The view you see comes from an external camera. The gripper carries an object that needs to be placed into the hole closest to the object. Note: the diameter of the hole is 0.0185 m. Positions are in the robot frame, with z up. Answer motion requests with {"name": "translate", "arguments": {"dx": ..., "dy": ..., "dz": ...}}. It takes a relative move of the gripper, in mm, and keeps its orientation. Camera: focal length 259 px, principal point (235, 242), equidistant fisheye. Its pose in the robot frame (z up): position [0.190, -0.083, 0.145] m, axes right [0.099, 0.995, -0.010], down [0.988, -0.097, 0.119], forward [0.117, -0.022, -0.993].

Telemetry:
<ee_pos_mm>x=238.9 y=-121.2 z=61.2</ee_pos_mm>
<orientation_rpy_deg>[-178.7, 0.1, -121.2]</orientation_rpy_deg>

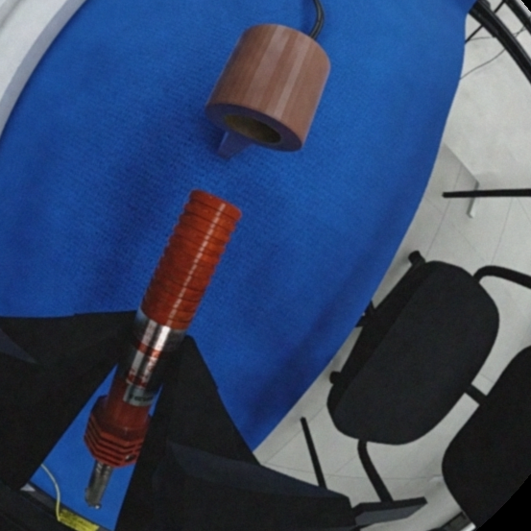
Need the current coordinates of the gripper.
x=238.9 y=-121.2 z=61.2
